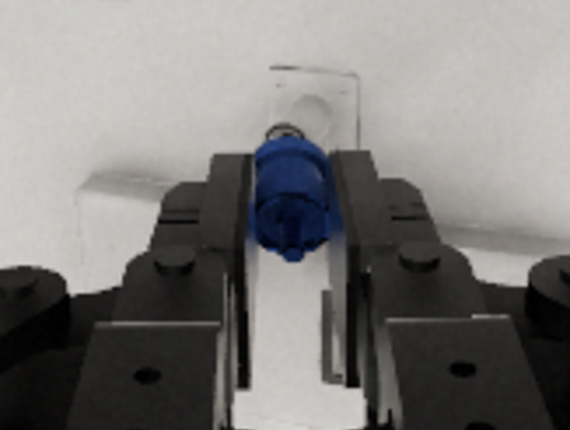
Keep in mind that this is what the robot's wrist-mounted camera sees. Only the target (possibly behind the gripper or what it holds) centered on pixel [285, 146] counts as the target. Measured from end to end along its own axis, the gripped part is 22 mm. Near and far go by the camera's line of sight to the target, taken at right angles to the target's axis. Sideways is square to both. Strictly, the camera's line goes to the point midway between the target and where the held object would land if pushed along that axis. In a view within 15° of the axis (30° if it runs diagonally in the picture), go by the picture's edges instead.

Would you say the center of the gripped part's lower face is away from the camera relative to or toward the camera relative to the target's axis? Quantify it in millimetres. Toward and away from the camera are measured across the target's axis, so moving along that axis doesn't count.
Away, 1 mm
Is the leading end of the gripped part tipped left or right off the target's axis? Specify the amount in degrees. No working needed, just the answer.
Left, 22.6 degrees
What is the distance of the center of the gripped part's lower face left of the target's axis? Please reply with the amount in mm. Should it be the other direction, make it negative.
-3
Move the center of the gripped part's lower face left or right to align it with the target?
Left
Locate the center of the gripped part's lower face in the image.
(288, 169)
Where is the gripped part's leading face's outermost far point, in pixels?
(265, 197)
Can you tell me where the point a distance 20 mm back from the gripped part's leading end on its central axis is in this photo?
(291, 245)
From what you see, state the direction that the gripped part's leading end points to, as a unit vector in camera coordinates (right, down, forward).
[-0.01, -0.48, 0.88]
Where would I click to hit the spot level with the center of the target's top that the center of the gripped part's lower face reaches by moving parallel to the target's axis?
(296, 160)
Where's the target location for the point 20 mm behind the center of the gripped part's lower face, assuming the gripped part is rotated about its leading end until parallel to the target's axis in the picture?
(246, 221)
